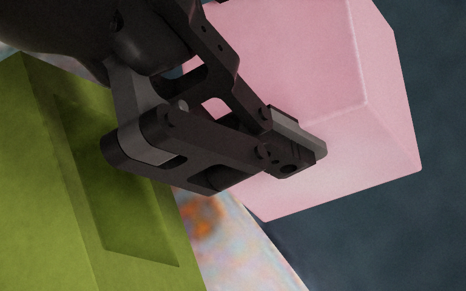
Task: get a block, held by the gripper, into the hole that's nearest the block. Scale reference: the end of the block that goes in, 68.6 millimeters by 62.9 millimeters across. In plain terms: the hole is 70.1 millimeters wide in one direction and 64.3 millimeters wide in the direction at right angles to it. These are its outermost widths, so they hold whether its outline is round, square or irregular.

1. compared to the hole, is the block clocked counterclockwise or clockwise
clockwise

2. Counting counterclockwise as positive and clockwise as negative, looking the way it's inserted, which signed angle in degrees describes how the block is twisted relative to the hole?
-12°

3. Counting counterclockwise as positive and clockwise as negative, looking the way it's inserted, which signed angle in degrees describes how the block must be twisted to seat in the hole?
12°

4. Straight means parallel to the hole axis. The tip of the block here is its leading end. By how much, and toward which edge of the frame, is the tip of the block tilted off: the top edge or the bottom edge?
7° toward the top edge

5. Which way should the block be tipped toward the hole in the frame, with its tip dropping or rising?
dropping

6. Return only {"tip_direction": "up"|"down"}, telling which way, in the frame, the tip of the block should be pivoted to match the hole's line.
{"tip_direction": "down"}

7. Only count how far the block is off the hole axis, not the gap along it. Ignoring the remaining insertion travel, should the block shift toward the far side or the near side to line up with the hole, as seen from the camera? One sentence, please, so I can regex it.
It should shift toward the far side.

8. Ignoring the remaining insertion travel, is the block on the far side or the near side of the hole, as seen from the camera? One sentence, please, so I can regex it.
It is on the near side.

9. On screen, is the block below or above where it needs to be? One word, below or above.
above
